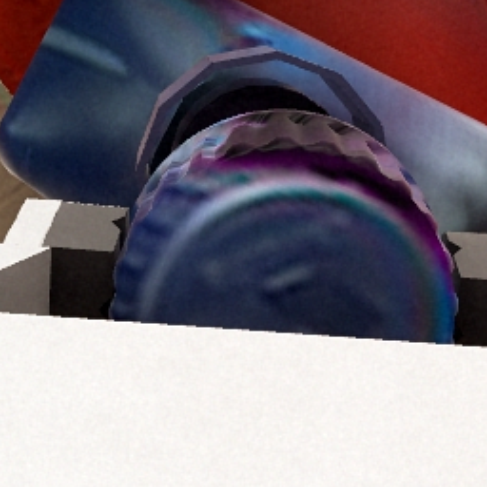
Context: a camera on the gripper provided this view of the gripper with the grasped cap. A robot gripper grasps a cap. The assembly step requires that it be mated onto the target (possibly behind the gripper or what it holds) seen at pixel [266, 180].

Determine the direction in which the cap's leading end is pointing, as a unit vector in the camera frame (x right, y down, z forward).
[-0.06, -0.06, 1.00]

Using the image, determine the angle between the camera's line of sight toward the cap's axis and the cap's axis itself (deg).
14

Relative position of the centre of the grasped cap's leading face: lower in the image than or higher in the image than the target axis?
lower

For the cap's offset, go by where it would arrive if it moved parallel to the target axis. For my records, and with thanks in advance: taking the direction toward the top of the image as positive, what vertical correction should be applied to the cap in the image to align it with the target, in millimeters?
+11.2 mm

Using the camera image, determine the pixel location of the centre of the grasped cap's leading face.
(281, 266)

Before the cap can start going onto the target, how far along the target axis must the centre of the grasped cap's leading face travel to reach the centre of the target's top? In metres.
Hard to tell when looking along the axis: roughly 0.0090 to 0.0280 m. A side view would settle it.

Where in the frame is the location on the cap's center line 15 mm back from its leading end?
(283, 292)

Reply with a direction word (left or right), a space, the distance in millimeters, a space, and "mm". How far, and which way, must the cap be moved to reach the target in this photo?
left 0.9 mm
